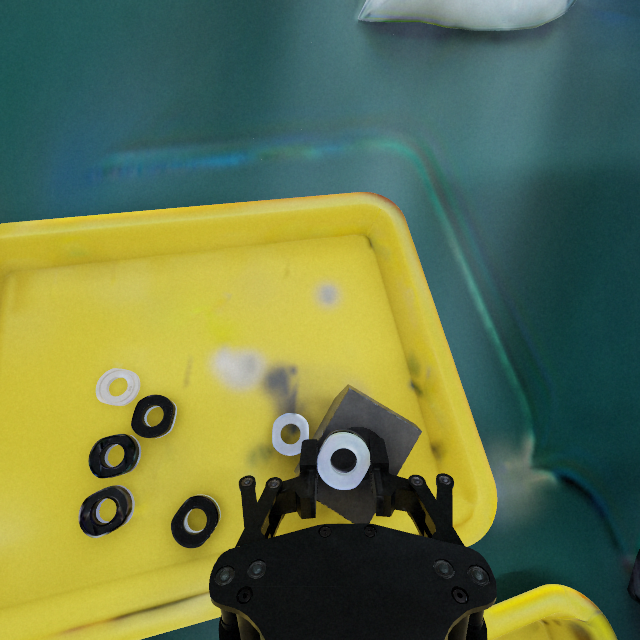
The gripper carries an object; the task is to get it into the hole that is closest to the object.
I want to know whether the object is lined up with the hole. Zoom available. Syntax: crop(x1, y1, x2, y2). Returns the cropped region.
crop(230, 360, 400, 530)
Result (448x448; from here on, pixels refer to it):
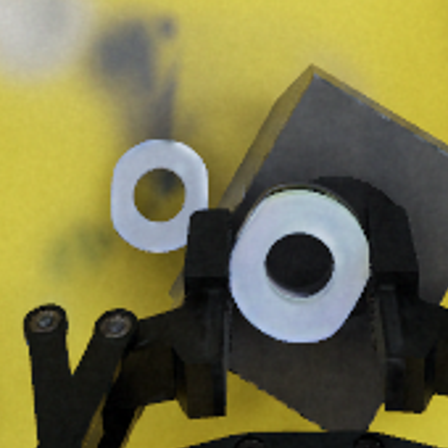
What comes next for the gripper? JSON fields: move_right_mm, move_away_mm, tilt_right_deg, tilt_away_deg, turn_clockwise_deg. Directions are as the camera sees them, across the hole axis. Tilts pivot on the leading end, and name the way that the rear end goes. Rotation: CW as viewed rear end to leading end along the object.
{"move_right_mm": 7.8, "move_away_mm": 2.5, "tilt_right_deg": -1, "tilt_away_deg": -1, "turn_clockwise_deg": 0}
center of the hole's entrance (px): (337, 253)
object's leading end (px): (298, 251)
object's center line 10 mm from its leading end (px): (299, 269)
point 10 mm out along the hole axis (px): (340, 270)
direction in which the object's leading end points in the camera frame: [0.04, 0.05, 1.00]
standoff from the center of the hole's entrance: 0.41 cm
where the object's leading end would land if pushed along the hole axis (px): (297, 244)
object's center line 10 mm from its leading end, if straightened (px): (298, 269)
